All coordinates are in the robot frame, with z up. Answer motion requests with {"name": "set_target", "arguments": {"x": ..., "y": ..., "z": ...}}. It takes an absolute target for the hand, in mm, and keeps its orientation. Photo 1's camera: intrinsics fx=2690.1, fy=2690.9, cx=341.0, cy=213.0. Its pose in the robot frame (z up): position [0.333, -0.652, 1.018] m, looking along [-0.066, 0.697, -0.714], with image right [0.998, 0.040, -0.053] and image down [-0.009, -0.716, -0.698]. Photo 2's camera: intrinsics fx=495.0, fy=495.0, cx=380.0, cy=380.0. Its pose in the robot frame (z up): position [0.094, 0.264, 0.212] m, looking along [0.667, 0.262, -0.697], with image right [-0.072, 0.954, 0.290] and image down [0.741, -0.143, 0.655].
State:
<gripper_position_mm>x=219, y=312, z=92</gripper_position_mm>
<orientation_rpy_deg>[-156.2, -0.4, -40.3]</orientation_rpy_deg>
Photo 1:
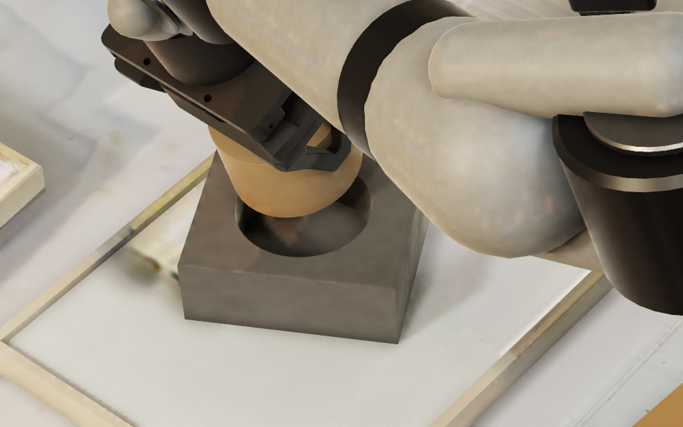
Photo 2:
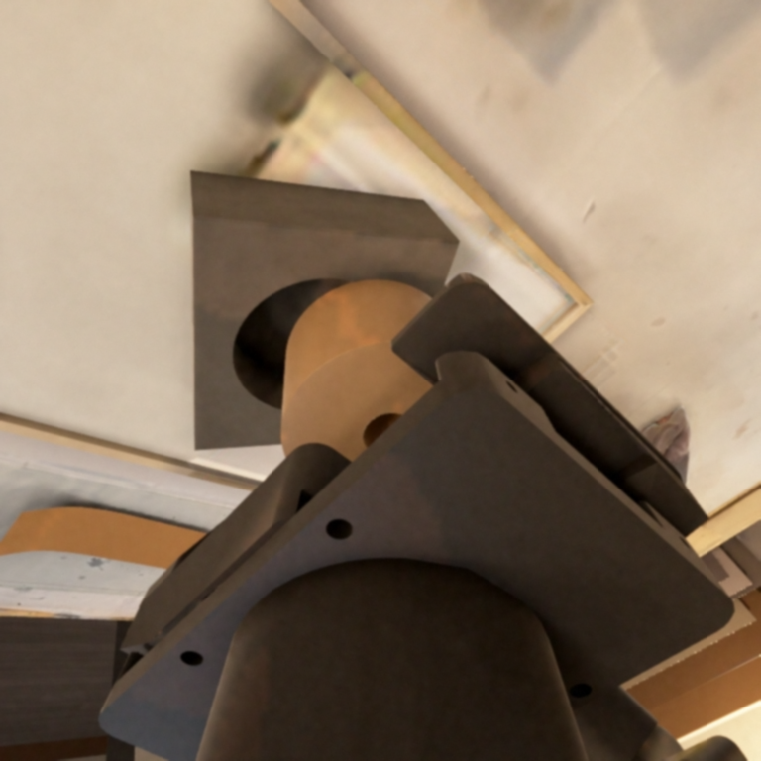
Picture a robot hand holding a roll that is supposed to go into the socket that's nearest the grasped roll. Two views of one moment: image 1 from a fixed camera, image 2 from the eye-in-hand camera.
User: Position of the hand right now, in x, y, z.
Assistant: x=219, y=312, z=92
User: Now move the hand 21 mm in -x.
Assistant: {"name": "set_target", "arguments": {"x": 198, "y": 312, "z": 92}}
